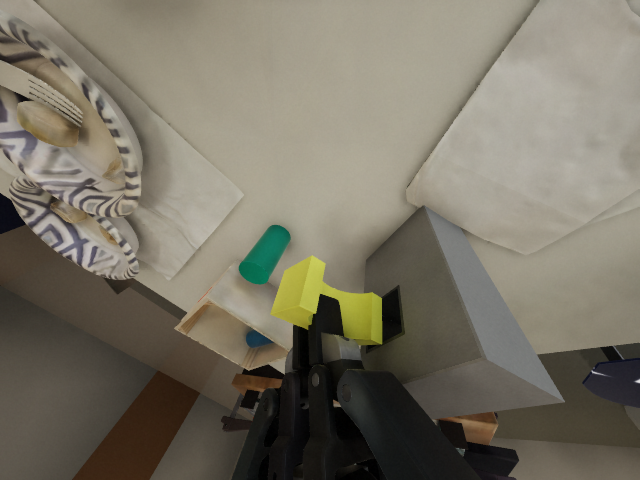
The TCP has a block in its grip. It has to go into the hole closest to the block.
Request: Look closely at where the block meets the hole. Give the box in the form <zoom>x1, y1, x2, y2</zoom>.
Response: <zoom>260, 270, 460, 470</zoom>
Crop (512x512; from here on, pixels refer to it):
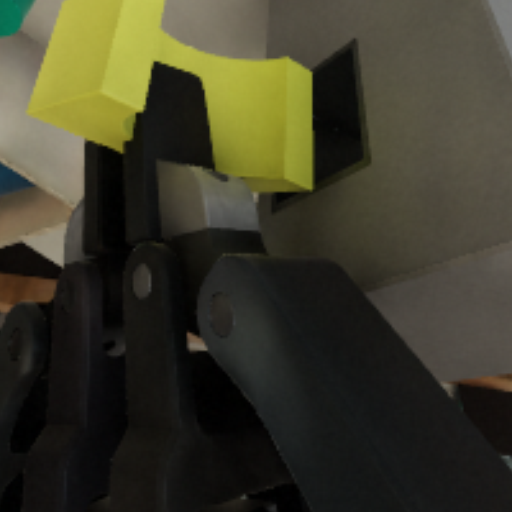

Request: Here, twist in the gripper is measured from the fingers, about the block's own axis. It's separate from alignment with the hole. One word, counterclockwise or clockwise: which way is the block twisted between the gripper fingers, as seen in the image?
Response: clockwise

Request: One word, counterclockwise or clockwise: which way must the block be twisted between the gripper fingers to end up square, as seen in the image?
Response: counterclockwise

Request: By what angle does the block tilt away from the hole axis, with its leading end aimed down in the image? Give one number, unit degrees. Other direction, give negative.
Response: 0

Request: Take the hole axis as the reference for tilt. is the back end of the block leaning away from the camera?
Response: no

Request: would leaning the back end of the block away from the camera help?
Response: yes

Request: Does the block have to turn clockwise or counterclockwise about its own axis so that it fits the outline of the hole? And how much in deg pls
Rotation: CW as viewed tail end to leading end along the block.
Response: counterclockwise, 11°

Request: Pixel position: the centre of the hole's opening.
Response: (314, 123)

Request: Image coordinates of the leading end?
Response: (266, 133)

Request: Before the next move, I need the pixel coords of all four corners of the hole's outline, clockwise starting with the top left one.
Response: (279, 98), (351, 46), (364, 158), (276, 204)

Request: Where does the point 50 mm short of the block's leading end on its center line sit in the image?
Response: (117, 57)

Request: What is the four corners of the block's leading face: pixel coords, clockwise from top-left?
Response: (231, 89), (312, 70), (313, 191), (221, 195)

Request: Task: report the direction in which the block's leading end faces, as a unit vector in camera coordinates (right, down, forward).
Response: [0.76, 0.51, 0.42]

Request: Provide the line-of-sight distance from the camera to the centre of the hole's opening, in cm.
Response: 15.5 cm

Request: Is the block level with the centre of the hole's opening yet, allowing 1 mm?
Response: no

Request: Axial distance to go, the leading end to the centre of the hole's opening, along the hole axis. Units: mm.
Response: 11.4 mm

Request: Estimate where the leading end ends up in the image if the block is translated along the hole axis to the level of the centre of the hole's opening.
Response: (302, 152)

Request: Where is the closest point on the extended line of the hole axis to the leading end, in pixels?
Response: (279, 105)
